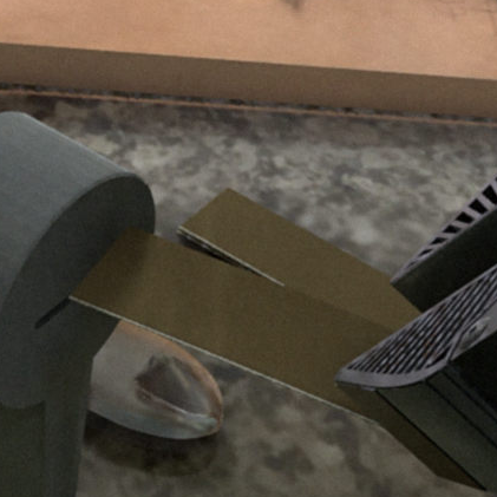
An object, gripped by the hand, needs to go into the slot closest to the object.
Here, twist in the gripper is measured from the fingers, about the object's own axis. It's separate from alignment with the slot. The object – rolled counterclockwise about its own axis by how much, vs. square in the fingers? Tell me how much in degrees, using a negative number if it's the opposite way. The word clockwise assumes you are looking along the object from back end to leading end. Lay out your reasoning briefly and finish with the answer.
Across its leading end, its midline runs from (69, 297) to (129, 226)
Square in the fingers, that would run from (69, 298) to (129, 225)
So it's rolled about 1° clockwise
Answer: -1

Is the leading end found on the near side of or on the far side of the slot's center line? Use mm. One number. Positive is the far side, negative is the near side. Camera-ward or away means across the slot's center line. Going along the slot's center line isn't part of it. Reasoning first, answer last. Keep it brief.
Leading end at (100, 261), slot at (76, 293)
Gap along the axis ≈ 5.5 mm
Pushed straight in, it lands at (77, 247)
Its miss has a component of 22.5 px to the near side
Scale that way ≈ 2.23 px/mm
Offset = 22.5 / 2.23 = 10.1 mm
Answer: -10.1

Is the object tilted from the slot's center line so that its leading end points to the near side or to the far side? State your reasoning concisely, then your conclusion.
If it were straight, the object would be seen about 65° from end-on
It's seen about 71° from end-on
Its back end leans 71 - 65 = 6° to the far side, so its leading end points to the near side
Answer: Near side

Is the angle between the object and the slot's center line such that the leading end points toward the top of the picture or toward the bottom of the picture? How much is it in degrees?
Down, 7°

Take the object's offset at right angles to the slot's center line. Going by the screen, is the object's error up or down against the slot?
The error is up on the screen.

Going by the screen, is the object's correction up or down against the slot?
The correction is down on the screen.

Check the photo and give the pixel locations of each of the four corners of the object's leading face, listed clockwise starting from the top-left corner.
(129, 224), (129, 227), (69, 298), (69, 295)

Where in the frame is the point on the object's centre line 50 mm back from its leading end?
(339, 361)

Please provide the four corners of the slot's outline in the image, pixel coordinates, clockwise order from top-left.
(35, 322), (116, 255), (115, 265), (35, 331)

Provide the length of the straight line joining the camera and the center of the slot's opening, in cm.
31.5 cm

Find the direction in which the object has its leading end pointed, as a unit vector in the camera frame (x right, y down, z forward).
[-0.91, -0.37, 0.18]

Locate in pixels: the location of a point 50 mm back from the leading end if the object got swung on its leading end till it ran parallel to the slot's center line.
(319, 387)

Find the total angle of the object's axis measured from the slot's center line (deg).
9°
